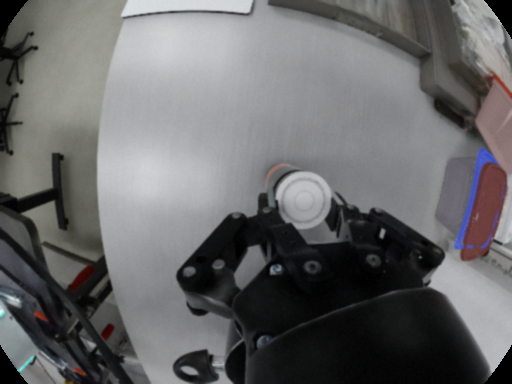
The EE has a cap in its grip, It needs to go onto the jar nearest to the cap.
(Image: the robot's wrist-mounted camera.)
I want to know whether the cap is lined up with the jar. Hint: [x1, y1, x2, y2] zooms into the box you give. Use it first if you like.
[240, 130, 340, 230]
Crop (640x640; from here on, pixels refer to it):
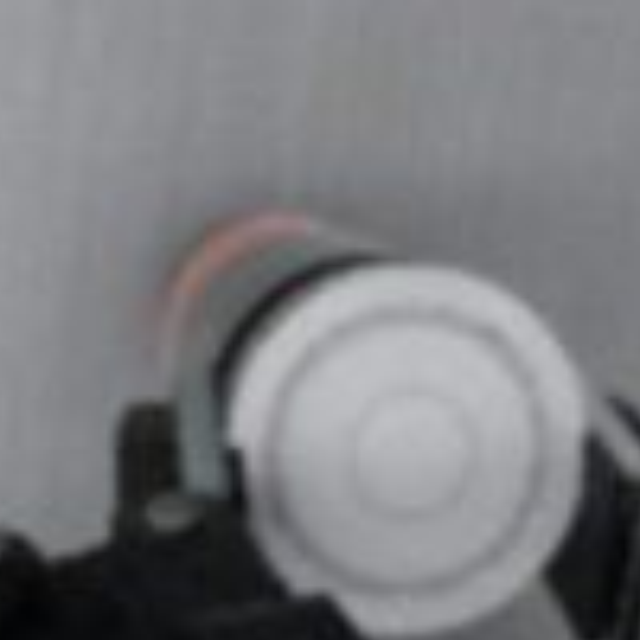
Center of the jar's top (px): [368, 418]
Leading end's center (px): [389, 435]
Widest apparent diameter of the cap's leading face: 344 px
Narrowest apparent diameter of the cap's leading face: 330 px
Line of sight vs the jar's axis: 19°
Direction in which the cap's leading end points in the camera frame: [0.02, -0.14, 0.99]
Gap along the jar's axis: 9.9 mm
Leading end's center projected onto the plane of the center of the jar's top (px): [369, 416]
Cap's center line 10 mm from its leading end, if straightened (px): [412, 456]
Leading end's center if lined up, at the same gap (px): [388, 436]

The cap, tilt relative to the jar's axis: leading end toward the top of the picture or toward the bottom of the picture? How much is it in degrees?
Down, 4°
